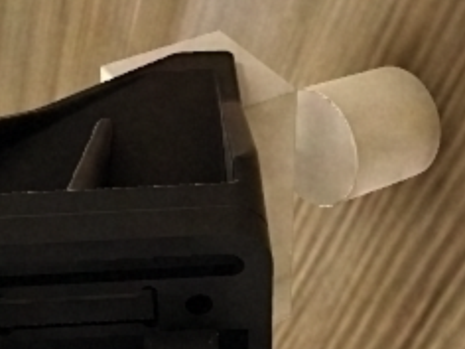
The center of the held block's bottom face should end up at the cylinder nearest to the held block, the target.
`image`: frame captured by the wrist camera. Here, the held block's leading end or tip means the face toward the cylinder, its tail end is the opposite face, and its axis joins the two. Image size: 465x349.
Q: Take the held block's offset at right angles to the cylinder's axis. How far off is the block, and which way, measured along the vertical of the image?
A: 2.6 mm toward the bottom
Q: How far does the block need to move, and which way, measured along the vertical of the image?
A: 2.6 mm toward the top
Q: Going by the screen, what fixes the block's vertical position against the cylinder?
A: Bring it higher
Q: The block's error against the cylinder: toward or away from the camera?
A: Toward
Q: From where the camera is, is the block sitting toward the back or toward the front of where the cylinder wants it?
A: front
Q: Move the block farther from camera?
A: Yes
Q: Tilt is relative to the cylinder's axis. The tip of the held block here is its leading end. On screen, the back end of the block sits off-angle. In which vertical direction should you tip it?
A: Up
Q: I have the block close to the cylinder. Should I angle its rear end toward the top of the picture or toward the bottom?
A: Top
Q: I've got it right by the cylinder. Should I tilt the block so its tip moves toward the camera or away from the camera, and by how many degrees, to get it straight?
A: Tip away from the camera, 12°
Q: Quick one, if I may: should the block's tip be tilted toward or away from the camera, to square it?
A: Away
